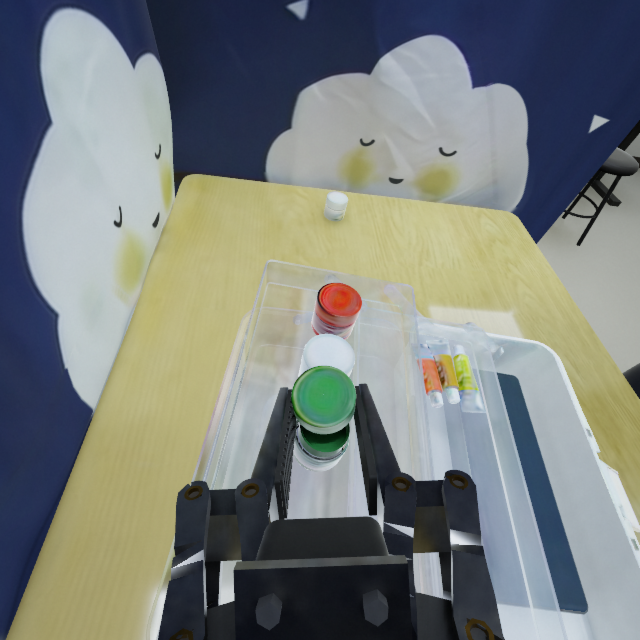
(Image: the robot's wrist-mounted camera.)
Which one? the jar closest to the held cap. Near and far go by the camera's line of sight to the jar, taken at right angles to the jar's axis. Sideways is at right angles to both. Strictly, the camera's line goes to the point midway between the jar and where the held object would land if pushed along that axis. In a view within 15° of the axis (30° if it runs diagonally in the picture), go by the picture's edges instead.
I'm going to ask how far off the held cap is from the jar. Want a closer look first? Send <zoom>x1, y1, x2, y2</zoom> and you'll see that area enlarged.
<zoom>280, 340, 410, 470</zoom>
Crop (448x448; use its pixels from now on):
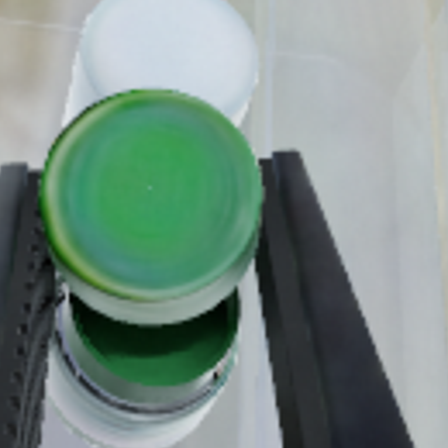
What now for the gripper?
Swing the held cap's top 9° to the right and 9° away from the viewer, pivoting on its leading end. Shift the held cap 5.4 mm to the right and 6.1 mm toward the viewer. Then slide it straight on.
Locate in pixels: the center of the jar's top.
(155, 298)
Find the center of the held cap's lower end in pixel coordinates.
(152, 215)
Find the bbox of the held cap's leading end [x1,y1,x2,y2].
[45, 116, 261, 325]
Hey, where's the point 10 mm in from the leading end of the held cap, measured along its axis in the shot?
(150, 191)
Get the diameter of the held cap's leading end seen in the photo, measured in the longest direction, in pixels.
216
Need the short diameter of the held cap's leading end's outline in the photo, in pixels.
208
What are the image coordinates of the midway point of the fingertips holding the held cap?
(152, 218)
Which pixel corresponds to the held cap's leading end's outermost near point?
(111, 318)
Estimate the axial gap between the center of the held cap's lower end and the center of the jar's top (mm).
13.7
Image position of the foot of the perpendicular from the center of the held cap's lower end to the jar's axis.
(170, 264)
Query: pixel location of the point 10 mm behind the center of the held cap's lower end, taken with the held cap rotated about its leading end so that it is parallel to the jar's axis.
(163, 187)
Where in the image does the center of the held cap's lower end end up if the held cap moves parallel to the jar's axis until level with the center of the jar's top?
(138, 251)
